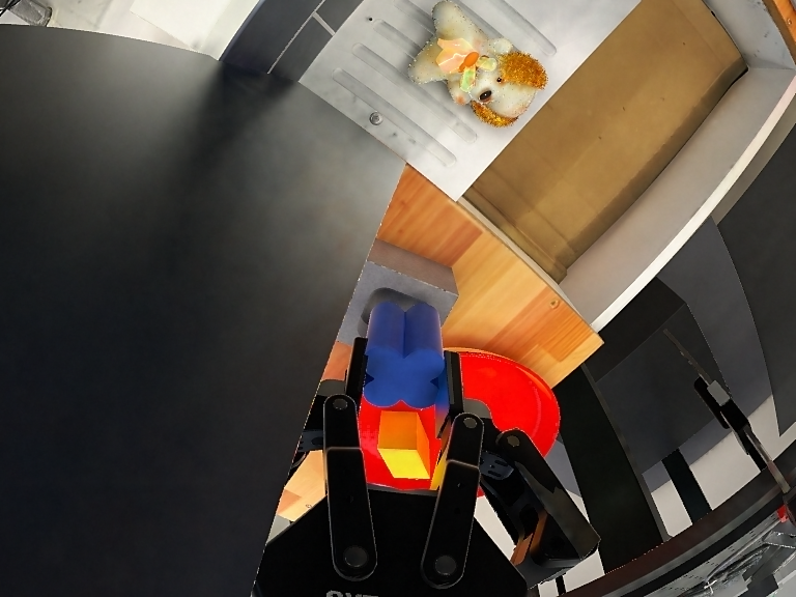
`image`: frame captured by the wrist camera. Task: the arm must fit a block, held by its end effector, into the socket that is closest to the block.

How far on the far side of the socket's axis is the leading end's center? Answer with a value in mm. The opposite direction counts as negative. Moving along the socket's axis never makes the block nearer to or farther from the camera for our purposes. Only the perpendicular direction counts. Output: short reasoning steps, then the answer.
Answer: Leading end at [404, 331], socket at [394, 321]
Gap along the axis ≈ 11.1 mm
Pushed straight in, it lands at [404, 320]
Its miss has a component of 1.1 px toward the camera
Scale that way ≈ 1.54 px/mm
Offset = 1.1 / 1.54 = 0.7 mm
=> -0.7

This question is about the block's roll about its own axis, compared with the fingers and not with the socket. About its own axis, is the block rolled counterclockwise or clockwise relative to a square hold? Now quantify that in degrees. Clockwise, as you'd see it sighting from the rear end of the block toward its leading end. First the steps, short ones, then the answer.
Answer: Across its leading end, its midline runs from [370, 330] to [437, 333]
Square in the fingers, that would run from [370, 326] to [437, 336]
So it's rolled about 8° counterclockwise
=> Counterclockwise, 8°

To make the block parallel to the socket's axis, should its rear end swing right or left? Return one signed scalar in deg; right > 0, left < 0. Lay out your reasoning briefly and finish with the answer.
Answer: Leading end at [404, 331]
30 mm back along its center line: [402, 367]
If it were straight, that would be at [403, 366]
The difference has a component of 0.7 px left
At about 2.16 px/mm, that's 0.7 / 2.16 = 0.3 mm
Its rear end leans asin(0.3 / 30) = 1° that way, so its leading end points right
=> 1

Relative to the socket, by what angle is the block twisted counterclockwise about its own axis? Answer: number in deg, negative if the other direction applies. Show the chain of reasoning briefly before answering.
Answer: Across its leading end, its midline runs from [370, 330] to [437, 333]
Matched to the socket, that would run from [372, 320] to [434, 342]
So it's rolled about 21° counterclockwise
=> 21

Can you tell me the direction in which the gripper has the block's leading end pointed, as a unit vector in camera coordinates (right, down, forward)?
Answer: [0.03, -0.48, 0.87]

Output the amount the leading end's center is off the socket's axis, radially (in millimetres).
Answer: 5.8 mm
